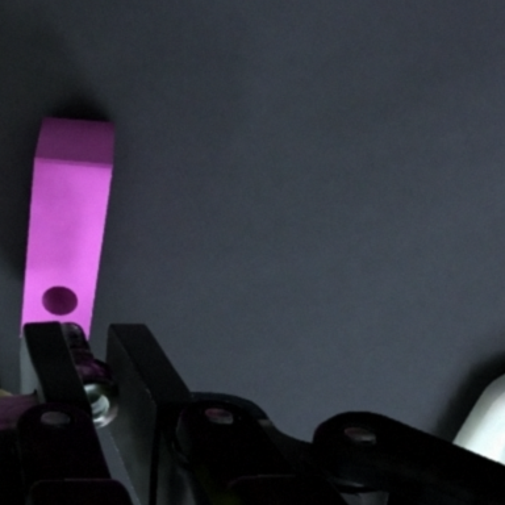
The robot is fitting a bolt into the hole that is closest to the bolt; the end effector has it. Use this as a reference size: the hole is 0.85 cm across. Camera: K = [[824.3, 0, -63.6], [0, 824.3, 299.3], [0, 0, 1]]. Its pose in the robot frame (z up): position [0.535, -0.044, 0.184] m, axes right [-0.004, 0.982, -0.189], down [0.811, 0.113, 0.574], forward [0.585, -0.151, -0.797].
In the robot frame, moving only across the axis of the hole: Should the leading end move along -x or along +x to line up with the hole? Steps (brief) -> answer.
Move right ≈ -2.5 mm, along [0.00, 1.00, 0.00]
Move to the far side ≈ 3.8 mm, along [1.00, 0.00, 0.00]
x: -2.5 × 0.0 + 3.8 × 1.0 = 3.8 mm
Answer: +x
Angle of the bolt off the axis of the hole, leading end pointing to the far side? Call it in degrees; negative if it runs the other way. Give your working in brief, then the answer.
Leading end at [66, 337]
10 mm back along its center line: [76, 363]
If it were straight, that would be at [63, 366]
The difference has a component of 3.0 px to the near side
At about 3.73 px/mm, that's 3.0 / 3.73 = 0.8 mm
Its rear end leans asin(0.8 / 10) = 5° that way, so its leading end points to the far side
Answer: 5
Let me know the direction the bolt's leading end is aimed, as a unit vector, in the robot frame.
[0.08, -0.25, -0.97]
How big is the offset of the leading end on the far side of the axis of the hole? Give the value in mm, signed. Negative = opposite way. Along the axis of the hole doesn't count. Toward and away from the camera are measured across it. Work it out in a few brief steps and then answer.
Leading end at [66, 337], hole at [59, 301]
Gap along the axis ≈ 18.5 mm
Pushed straight in, it lands at [71, 289]
Its miss has a component of 13.2 px to the near side
Scale that way ≈ 3.47 px/mm
Offset = 13.2 / 3.47 = 3.8 mm
Answer: -3.8
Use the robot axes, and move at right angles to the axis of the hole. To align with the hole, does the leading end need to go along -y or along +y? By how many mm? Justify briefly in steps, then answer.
Move right ≈ -2.5 mm, along [0.00, 1.00, 0.00]
Move to the far side ≈ 3.8 mm, along [1.00, 0.00, 0.00]
y: -2.5 × 1.0 + 3.8 × 0.0 = -2.5 mm
Answer: -y, 2.5 mm
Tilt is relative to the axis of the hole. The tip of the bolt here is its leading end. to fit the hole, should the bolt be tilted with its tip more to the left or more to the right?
right
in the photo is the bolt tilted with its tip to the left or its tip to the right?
left
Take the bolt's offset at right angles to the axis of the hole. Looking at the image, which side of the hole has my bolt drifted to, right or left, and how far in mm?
Right, 2.5 mm
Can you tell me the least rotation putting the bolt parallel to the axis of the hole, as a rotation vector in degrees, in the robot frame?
[14, 5, 0]
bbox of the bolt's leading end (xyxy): [48, 321, 84, 352]
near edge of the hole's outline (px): [61, 286]
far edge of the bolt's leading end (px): [65, 352]
